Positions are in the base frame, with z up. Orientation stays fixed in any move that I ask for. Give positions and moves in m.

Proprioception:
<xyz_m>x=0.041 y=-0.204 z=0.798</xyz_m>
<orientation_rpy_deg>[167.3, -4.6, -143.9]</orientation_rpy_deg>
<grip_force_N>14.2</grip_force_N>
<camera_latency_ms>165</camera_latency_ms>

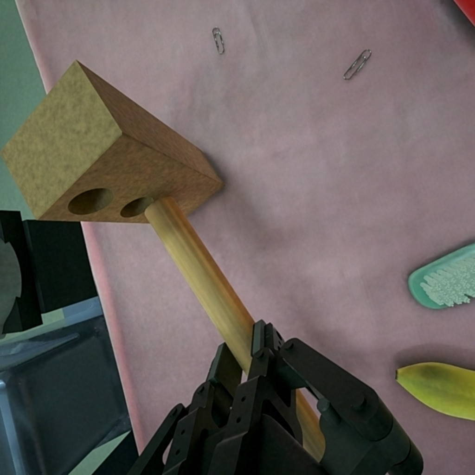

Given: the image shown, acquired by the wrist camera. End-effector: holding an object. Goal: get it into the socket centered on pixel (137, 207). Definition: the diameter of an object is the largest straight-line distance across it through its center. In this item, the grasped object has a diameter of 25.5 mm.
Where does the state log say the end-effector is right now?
x=0.041 y=-0.204 z=0.798
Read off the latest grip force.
14.2 N
